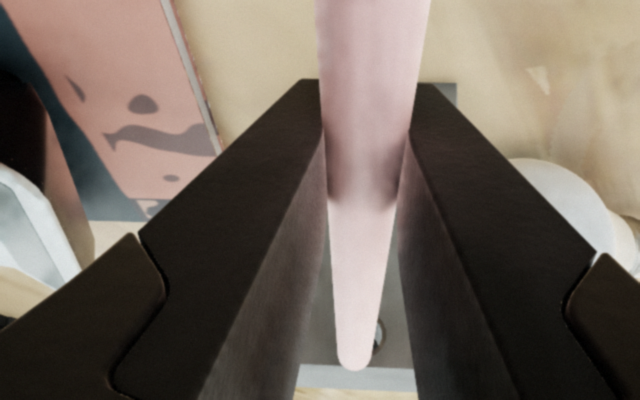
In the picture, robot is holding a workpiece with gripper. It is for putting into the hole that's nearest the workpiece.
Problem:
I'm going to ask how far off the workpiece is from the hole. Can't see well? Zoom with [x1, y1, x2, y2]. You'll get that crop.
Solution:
[290, 250, 440, 400]
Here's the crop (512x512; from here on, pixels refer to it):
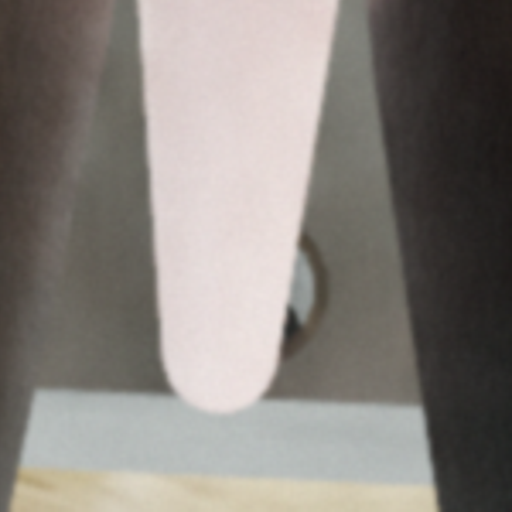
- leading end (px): (219, 360)
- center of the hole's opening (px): (247, 287)
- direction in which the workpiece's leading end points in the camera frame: [0.03, 0.39, 0.92]
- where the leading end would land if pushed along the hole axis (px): (219, 379)
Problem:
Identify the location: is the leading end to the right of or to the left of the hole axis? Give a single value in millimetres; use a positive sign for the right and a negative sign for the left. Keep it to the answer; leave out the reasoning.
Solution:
-2.2
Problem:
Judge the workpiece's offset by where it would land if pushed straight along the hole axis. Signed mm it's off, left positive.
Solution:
2.2 mm
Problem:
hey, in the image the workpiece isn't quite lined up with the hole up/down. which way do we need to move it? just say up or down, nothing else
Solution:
up
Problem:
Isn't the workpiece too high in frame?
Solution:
No
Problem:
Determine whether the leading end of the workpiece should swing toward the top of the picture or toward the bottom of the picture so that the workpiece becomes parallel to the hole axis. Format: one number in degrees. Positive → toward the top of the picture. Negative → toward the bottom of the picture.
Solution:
-0.1
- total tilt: 0.2 degrees
